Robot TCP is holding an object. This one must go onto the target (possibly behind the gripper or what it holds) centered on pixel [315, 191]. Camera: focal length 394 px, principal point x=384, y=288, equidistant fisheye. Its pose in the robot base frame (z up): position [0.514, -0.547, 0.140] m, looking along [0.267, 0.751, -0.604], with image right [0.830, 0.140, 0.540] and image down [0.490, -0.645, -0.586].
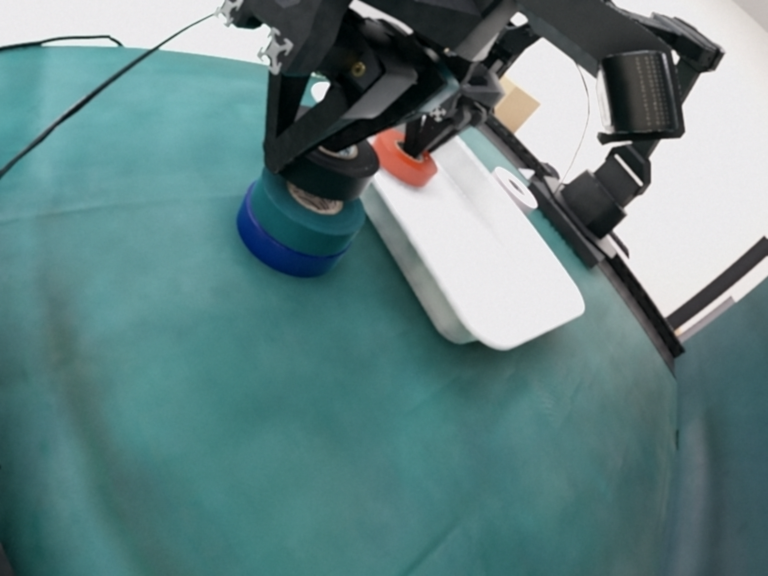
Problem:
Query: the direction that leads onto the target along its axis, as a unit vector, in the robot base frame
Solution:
[0.00, 0.00, -1.00]

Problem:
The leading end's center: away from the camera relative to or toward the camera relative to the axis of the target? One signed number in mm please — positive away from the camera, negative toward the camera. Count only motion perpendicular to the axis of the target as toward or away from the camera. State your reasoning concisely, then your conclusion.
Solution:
Leading end at x=315, y=161, target at x=315, y=191
Gap along the axis ≈ 11.2 mm
Pushed straight on, it lands at x=307, y=175
Its miss has a component of 9.5 px away from the camera
Scale that way ≈ 0.85 px/mm
Offset = 9.5 / 0.85 = 11.2 mm
=> 11.2

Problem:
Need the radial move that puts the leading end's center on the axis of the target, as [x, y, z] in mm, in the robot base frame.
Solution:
[10.0, -10.9, 0.0]

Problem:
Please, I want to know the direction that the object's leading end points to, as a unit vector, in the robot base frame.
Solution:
[0.00, 0.01, -1.00]

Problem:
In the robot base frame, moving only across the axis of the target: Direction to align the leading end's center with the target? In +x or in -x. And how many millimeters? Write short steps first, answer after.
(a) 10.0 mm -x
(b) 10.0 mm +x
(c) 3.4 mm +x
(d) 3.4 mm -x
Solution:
Move right ≈ 9.7 mm, along [1.00, 0.03, 0.00]
Move away from the camera ≈ -11.2 mm, along [-0.03, 1.00, 0.00]
x: 9.7 × 1.0 + -11.2 × -0.03 = 10.0 mm
=> b

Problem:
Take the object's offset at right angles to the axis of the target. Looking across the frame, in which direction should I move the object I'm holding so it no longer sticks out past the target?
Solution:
To the right.

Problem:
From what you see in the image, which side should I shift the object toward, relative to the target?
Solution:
The right

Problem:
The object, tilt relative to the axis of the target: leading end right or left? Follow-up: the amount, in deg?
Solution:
0°

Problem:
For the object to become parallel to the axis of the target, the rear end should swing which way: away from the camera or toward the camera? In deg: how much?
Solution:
1° away
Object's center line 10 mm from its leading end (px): x=322, y=149
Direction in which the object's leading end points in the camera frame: [-0.54, 0.58, 0.62]
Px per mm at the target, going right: 1.6
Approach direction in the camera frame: [-0.54, 0.59, 0.60]
